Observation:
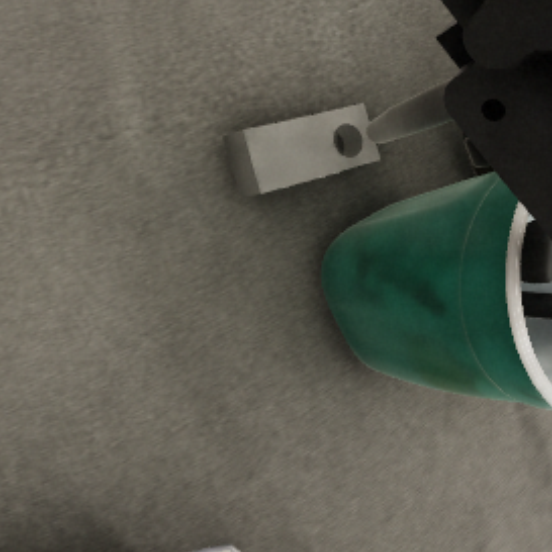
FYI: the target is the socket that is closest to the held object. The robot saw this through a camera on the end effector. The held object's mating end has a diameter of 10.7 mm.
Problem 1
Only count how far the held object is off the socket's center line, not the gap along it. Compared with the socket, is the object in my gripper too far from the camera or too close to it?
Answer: It's too far from the camera.
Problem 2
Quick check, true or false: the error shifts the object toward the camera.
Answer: False
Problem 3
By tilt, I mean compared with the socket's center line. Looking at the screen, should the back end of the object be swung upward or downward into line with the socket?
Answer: downward
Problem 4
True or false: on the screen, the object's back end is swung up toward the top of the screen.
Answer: True
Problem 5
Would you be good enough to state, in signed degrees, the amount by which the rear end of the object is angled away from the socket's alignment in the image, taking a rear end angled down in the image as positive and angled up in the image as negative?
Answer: -4°
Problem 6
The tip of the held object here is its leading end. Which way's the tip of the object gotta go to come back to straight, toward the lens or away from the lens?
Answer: Toward
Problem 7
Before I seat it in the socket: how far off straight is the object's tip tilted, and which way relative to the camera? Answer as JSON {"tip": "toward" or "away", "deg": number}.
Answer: {"tip": "away", "deg": 7}
